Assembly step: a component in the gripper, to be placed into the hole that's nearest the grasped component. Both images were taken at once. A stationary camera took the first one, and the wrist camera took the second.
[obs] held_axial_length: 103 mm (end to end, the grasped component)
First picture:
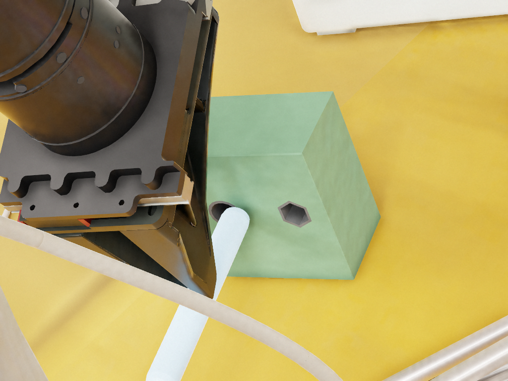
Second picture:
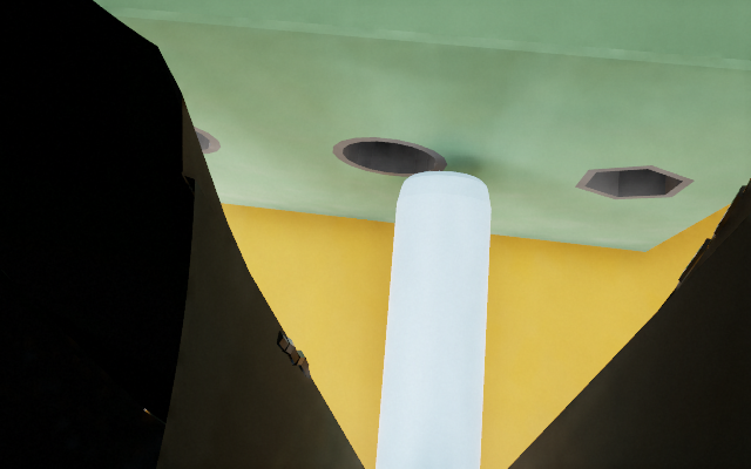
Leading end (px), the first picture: (237, 215)
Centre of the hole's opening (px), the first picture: (225, 214)
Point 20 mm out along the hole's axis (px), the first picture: (209, 244)
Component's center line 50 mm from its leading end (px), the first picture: (201, 295)
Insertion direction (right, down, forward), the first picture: [0.35, -0.67, 0.65]
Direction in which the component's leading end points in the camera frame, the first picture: [0.30, -0.68, 0.67]
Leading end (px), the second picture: (445, 182)
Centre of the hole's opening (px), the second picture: (389, 158)
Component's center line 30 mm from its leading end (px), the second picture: (432, 395)
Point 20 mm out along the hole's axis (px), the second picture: (371, 288)
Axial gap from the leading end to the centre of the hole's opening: 3.7 mm
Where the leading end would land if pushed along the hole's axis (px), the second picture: (447, 158)
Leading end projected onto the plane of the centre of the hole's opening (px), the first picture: (240, 209)
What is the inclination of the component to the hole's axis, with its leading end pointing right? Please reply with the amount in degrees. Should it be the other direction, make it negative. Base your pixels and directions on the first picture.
-3
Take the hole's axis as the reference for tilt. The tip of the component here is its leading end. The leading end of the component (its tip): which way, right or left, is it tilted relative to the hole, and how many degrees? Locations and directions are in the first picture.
Left, 3°
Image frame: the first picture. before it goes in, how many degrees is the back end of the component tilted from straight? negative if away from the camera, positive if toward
+2°
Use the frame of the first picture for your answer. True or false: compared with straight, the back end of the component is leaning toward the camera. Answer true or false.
true
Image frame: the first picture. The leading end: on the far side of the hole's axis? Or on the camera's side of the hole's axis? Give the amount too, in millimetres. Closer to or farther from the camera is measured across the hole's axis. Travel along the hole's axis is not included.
Camera's side, 7.7 mm
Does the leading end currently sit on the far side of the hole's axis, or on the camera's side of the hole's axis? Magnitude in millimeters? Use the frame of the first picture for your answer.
Camera's side, 7.7 mm
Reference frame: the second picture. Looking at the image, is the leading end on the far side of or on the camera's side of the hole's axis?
Camera's side
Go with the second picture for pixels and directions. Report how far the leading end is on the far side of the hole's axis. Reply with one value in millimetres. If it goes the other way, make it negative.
-3.2
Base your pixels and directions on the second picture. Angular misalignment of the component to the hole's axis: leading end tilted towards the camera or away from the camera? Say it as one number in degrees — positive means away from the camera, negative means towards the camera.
0
